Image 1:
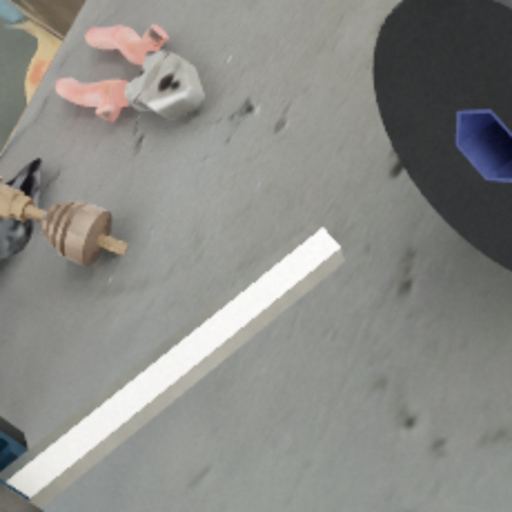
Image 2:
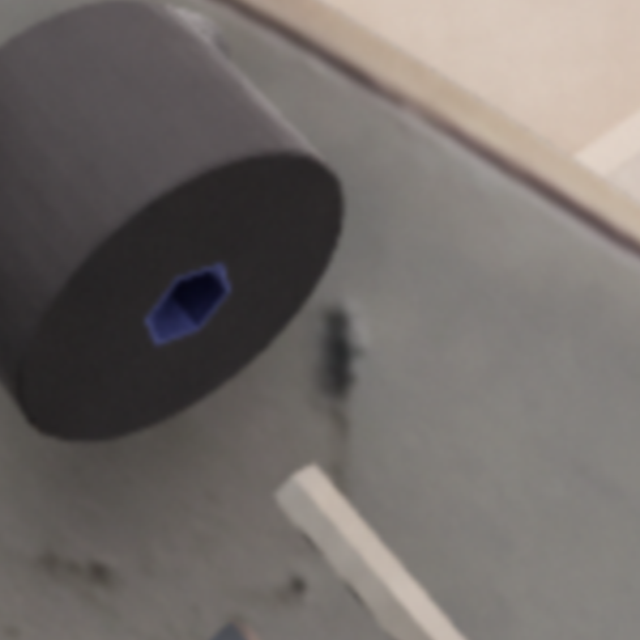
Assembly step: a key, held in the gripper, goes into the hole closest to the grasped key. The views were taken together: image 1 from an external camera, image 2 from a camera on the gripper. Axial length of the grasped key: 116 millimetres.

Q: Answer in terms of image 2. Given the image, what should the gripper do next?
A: Swing the key's rear end 9.0° towards the camera, pivoting on its leading end. Shift the key 0.43 cm right and 0.34 cm towards the camera. Then slide it straight in.
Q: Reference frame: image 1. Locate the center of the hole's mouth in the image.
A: (488, 146)
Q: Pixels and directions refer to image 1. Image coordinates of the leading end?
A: (328, 241)
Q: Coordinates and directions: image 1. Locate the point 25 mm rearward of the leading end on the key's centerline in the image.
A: (195, 351)
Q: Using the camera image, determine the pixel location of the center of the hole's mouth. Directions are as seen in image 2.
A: (188, 304)
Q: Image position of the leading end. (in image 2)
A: (294, 482)
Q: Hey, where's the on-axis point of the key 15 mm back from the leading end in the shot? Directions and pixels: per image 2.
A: (373, 574)
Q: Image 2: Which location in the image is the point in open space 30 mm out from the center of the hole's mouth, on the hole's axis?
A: (331, 472)
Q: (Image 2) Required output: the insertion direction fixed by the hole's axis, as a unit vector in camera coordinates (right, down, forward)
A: [-0.63, -0.75, 0.22]
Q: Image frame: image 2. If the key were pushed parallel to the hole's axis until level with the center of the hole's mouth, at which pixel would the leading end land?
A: (170, 336)
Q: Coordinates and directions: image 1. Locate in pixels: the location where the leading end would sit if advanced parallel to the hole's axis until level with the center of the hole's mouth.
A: (466, 153)
